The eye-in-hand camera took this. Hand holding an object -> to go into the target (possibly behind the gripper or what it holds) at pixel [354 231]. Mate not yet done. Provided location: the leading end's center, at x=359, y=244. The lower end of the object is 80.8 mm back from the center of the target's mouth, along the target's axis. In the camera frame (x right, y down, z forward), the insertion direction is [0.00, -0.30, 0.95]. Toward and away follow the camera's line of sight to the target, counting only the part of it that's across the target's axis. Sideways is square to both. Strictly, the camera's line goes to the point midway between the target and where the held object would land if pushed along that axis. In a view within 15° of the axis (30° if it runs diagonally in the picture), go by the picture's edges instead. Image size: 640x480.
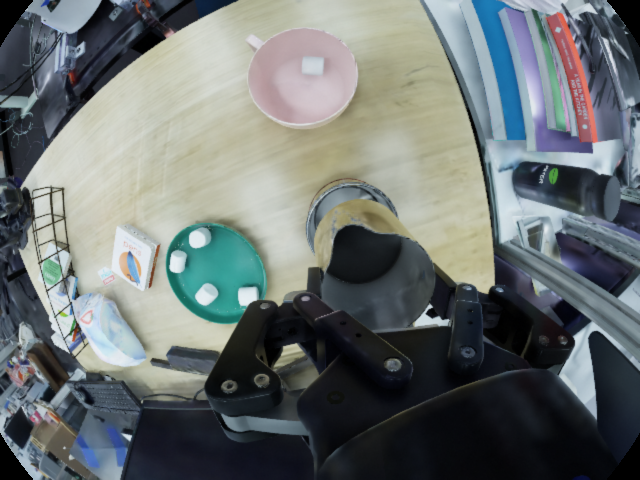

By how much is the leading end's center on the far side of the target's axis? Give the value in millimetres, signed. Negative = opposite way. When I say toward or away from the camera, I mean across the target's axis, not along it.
-12.2

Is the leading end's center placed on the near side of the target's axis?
yes

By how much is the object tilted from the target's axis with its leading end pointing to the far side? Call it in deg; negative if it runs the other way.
0

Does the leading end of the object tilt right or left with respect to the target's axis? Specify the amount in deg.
0°
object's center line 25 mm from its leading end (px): x=364, y=254
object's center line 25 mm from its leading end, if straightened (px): x=364, y=254
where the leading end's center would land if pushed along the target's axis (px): x=349, y=222
